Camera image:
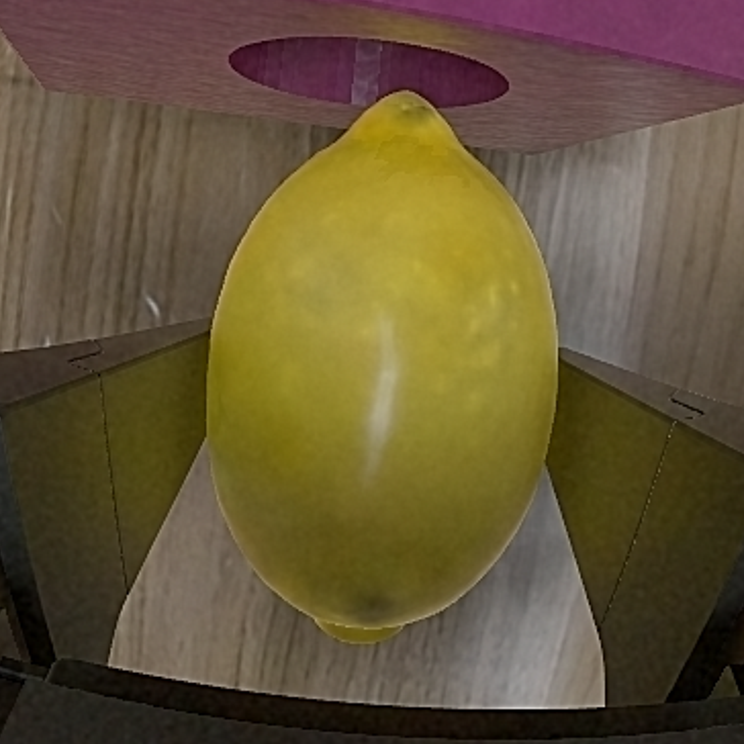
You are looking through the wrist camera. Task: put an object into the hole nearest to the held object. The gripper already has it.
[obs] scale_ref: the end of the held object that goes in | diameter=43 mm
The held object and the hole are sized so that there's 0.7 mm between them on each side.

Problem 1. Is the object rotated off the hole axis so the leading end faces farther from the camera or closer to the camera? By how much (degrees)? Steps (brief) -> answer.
If it were straight, the object would be seen about 77° from end-on
It's seen about 86° from end-on
Its rear end leans 86 - 77 = 9° farther from the camera, so its leading end points closer to the camera
Answer: Closer, 9 degrees
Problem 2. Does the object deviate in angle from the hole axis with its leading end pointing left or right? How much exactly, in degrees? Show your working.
Leading end at (405, 90)
50 mm back along its center line: (381, 392)
If it were straight, that would be at (376, 403)
The difference has a component of 4.7 px right
At about 6.17 px/mm, that's 4.7 / 6.17 = 0.8 mm
Its rear end leans asin(0.8 / 50) = 1° that way, so its leading end points left
Answer: Left, 1 degree
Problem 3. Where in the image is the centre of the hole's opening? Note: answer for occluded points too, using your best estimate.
(368, 78)
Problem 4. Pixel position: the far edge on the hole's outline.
(368, 106)
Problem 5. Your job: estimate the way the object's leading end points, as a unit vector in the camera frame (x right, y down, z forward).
[0.08, -1.00, -0.04]
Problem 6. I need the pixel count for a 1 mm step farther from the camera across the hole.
1.5
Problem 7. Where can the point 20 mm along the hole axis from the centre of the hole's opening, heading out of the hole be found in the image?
(355, 204)
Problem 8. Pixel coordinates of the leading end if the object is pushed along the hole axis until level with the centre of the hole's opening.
(406, 85)
